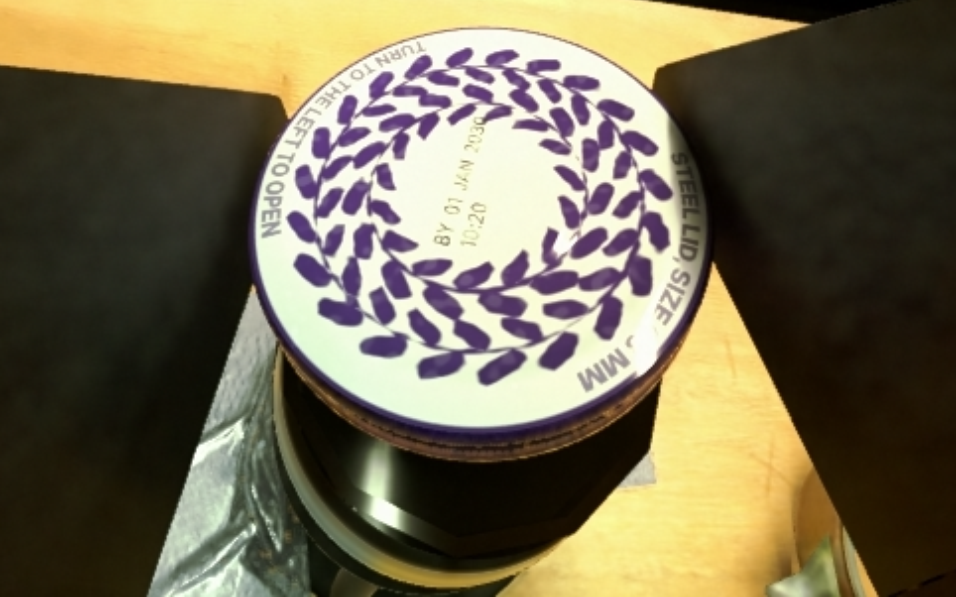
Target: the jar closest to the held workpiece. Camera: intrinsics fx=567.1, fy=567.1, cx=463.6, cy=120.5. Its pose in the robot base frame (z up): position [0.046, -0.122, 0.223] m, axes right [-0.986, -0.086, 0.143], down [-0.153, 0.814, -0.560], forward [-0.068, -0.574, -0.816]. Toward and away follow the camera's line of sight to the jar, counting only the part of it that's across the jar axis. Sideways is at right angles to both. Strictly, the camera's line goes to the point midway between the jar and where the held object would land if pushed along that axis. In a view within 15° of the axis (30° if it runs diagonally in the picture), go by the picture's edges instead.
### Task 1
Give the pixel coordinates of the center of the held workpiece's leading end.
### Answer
(478, 212)
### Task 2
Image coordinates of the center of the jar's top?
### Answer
(480, 313)
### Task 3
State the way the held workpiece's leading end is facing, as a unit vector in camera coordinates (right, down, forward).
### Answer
[0.06, 0.61, 0.79]
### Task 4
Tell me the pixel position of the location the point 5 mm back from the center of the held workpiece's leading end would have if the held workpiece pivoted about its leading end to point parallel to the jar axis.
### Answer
(483, 198)
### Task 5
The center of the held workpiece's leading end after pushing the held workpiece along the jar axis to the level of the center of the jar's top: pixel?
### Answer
(469, 236)
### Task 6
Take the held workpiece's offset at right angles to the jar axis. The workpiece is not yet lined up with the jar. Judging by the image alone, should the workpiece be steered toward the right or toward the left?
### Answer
Toward the right
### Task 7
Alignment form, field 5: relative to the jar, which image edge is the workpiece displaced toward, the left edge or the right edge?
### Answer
Left edge
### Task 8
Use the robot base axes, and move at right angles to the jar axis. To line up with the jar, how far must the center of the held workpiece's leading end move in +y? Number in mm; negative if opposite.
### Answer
13
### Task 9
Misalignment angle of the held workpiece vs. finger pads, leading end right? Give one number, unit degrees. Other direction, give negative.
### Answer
0
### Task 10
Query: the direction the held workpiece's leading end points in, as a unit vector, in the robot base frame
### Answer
[-0.20, 0.04, -0.98]
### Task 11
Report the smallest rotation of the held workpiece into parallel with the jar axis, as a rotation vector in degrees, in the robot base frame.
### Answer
[-2, -12, 0]
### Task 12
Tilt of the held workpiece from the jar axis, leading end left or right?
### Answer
right
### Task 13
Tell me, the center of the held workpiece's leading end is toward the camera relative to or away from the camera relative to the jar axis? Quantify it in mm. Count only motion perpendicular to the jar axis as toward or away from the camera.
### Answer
away, 11 mm
